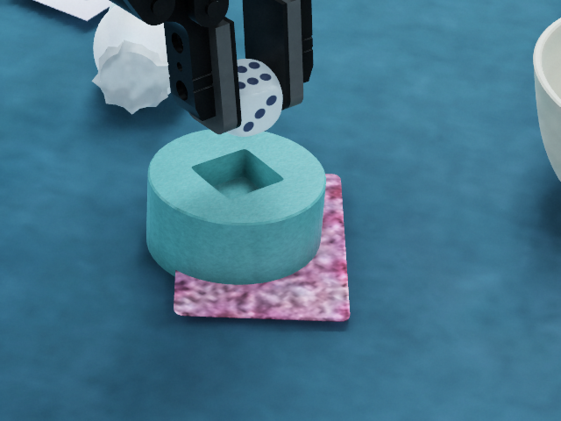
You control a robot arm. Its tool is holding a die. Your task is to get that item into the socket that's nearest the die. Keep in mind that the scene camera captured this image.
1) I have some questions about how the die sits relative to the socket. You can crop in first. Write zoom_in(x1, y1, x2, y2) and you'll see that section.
zoom_in(140, 30, 360, 250)
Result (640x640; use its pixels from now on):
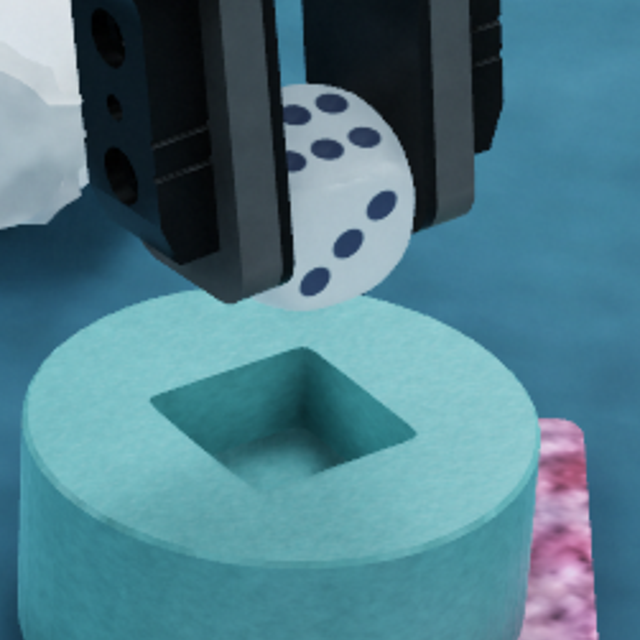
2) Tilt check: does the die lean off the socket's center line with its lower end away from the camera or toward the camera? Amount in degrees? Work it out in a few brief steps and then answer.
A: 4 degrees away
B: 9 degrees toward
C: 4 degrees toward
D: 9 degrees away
If it were straight, the die would be seen about 59° from end-on
It's seen about 50° from end-on
Its tail end leans 59 - 50 = 9° toward the camera, so its lower end points away from the camera
So: D
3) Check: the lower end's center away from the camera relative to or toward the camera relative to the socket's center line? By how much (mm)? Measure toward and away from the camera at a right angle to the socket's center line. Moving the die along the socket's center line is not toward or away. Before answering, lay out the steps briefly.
Lower end at (299, 261), socket at (282, 417)
Gap along the axis ≈ 20.2 mm
Pushed straight in, it lands at (290, 418)
Its miss has a component of 0.2 px toward the camera
Scale that way ≈ 4.88 px/mm
Offset = 0.2 / 4.88 = 0.0 mm
So: 0.0 mm
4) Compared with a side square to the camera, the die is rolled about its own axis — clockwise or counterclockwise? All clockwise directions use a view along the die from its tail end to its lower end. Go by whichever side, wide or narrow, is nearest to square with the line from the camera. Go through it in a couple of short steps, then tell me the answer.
Across its lower end, its midline runs from (231, 286) to (367, 237)
Square to the camera, that would run from (219, 255) to (380, 267)
So it's rolled about 35° counterclockwise
So: Counterclockwise
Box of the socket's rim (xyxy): [141, 344, 423, 494]
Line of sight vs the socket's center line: 57 degrees
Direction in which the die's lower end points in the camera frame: [-0.07, 0.73, 0.68]
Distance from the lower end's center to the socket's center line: 0.9 mm
